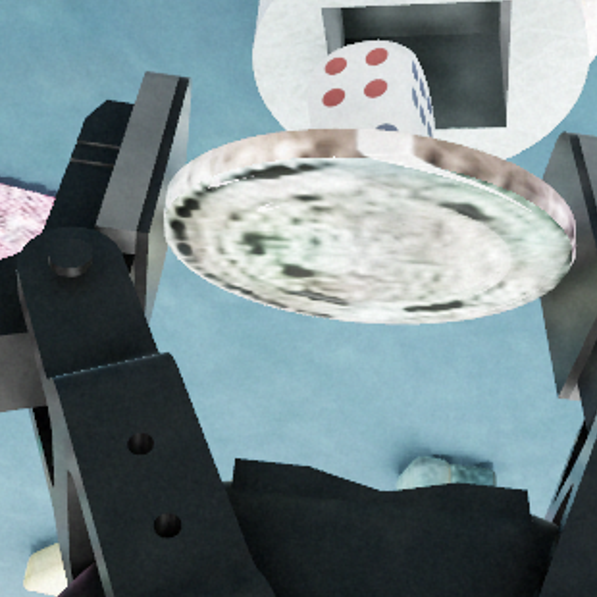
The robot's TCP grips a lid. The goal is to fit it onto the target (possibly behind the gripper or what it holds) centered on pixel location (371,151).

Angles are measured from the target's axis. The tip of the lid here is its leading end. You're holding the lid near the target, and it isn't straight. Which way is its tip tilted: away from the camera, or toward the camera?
toward

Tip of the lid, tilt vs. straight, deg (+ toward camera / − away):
11°

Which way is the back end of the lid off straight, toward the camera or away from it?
Away from the camera, by 11°.

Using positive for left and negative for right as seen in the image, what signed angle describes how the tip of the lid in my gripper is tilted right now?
-2°

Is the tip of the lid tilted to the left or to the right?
The tip is tilted to the right.

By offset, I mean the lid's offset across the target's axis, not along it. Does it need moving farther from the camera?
Yes.
